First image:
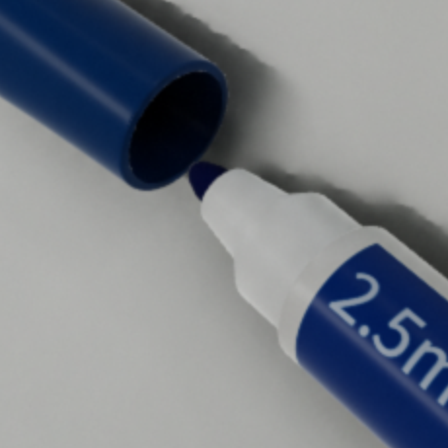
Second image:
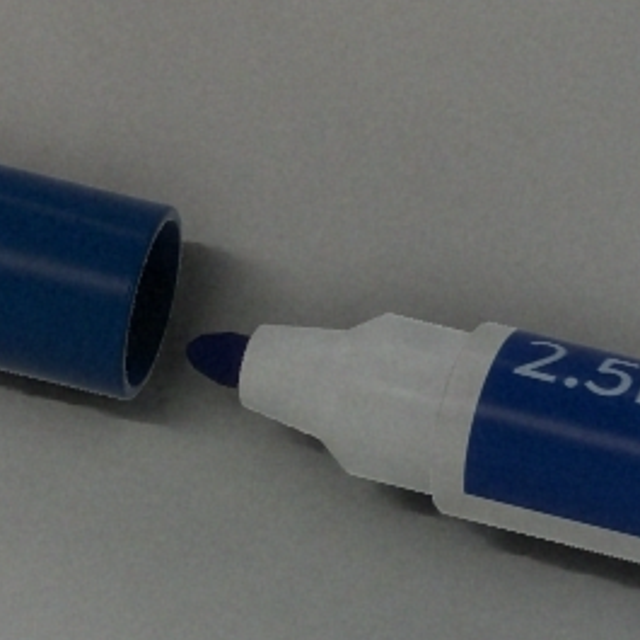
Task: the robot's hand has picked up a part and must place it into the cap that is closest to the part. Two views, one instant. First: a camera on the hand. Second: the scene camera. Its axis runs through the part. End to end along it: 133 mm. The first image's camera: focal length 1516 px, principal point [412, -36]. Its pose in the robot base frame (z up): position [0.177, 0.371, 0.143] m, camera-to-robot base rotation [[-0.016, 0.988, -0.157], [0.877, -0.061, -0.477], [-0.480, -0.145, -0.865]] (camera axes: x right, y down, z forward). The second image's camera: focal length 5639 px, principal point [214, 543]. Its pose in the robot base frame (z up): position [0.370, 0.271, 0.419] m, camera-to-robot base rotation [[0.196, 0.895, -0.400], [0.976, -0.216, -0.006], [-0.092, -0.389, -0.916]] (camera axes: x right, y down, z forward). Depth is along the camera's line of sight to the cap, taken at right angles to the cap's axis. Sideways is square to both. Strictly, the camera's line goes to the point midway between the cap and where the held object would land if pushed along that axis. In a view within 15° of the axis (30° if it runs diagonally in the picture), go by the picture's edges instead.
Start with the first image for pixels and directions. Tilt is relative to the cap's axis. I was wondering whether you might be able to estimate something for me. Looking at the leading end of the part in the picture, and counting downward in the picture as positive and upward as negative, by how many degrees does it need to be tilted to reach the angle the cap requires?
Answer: +5°
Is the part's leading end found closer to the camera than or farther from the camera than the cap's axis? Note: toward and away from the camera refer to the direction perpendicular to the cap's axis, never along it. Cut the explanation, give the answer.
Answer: Farther
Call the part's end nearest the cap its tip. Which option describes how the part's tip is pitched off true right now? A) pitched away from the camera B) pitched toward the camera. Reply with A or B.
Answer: A
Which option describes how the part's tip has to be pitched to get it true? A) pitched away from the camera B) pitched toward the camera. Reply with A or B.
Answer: B
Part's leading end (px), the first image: [192, 166]
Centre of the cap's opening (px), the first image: [177, 127]
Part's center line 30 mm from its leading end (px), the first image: [376, 325]
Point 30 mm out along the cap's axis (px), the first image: [382, 267]
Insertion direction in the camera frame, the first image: [-0.77, -0.42, 0.49]
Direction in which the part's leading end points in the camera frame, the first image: [-0.69, -0.44, 0.58]
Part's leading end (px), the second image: [186, 348]
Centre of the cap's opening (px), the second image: [153, 303]
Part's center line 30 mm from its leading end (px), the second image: [534, 434]
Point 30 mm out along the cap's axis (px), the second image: [509, 390]
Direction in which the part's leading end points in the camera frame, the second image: [-0.92, -0.24, 0.31]
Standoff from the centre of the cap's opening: 3.7 mm
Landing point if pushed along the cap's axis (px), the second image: [143, 337]
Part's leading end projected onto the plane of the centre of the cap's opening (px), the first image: [169, 150]
